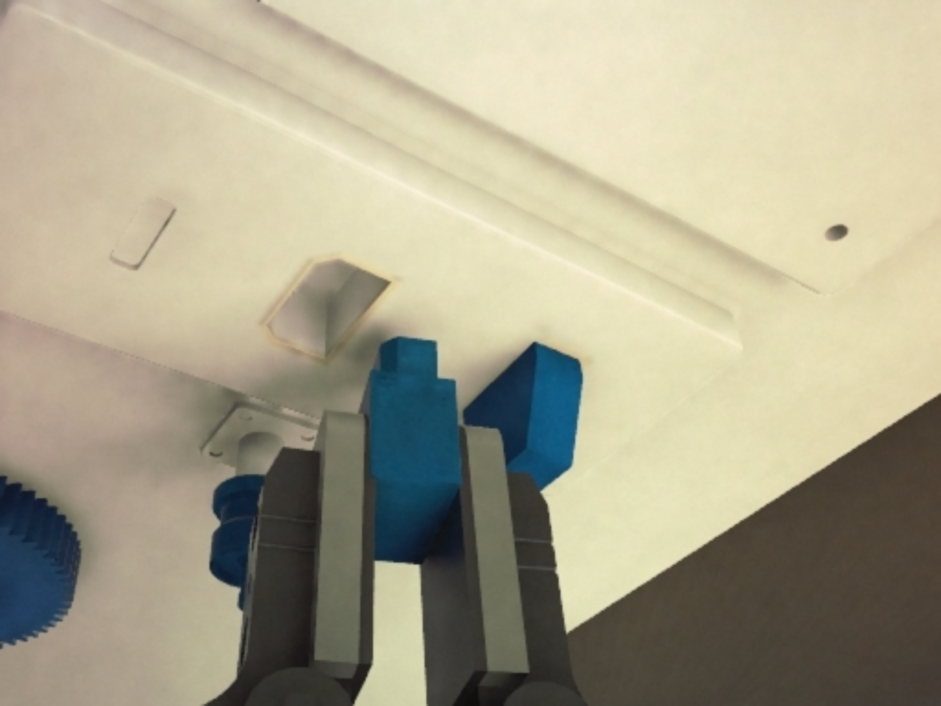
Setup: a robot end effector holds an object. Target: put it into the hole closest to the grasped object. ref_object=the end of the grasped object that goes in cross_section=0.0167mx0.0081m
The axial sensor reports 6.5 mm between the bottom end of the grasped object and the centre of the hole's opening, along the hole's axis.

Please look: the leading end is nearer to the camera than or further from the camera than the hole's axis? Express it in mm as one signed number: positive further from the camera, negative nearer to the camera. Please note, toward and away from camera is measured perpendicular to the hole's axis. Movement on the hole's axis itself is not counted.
6.9
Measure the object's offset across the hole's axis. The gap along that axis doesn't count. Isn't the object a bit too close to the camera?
No
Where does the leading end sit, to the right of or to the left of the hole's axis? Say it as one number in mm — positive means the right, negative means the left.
11.0
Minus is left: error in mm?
11.0 mm
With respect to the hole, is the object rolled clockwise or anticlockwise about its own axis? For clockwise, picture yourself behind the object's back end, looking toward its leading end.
anticlockwise
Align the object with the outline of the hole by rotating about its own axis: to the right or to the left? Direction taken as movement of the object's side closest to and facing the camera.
right
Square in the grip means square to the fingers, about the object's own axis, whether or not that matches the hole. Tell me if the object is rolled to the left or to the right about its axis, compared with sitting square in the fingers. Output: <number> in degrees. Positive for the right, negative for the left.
-0.4
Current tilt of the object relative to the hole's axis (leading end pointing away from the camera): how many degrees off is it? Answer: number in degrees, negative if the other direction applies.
0.2
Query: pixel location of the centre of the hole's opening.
(323, 309)
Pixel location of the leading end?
(398, 373)
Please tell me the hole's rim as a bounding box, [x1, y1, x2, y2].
[267, 261, 388, 358]
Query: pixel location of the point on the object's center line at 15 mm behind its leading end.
(399, 455)
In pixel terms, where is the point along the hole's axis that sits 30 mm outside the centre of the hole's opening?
(318, 479)
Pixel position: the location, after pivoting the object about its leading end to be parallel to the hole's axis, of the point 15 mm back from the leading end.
(400, 456)
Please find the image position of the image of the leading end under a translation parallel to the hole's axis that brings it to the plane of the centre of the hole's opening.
(397, 340)
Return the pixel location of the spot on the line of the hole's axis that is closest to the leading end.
(322, 343)
